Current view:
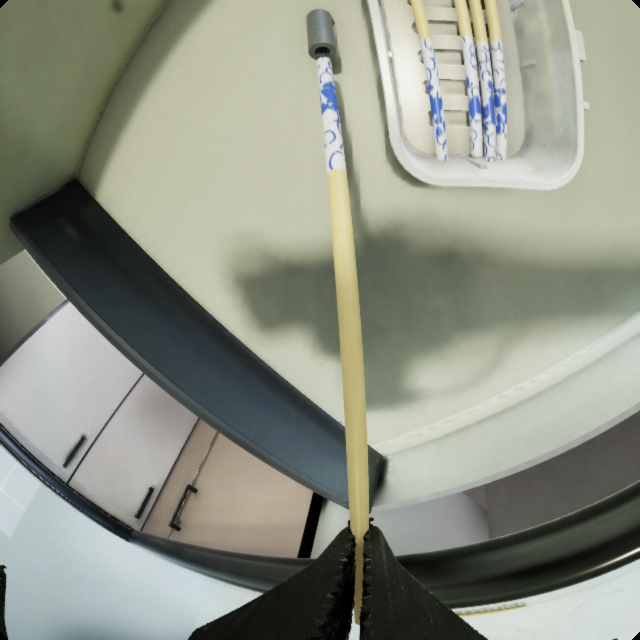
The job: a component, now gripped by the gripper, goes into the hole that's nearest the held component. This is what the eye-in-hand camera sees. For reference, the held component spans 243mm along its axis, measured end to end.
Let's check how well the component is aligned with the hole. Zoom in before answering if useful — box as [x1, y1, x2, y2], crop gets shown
[280, 0, 380, 100]
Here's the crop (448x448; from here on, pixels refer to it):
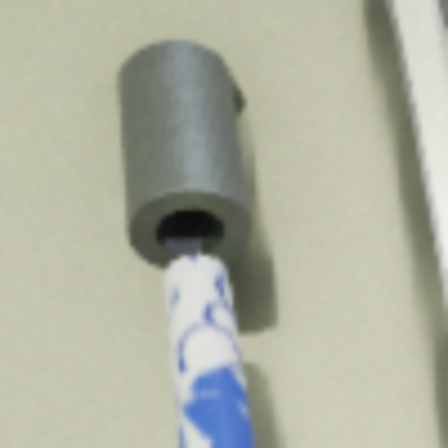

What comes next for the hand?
Swing the component's back end 9 deg farther from the camera, pivoting on its leading end. Then push it straight in.
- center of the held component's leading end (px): (195,275)
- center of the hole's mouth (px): (190,232)
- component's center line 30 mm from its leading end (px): (215,431)
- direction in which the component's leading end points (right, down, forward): [-0.06, -0.99, 0.15]
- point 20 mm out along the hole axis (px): (201,343)
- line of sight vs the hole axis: 41 deg
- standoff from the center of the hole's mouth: 8.6 mm
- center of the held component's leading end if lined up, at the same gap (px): (194,277)
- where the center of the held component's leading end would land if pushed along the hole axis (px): (191,230)
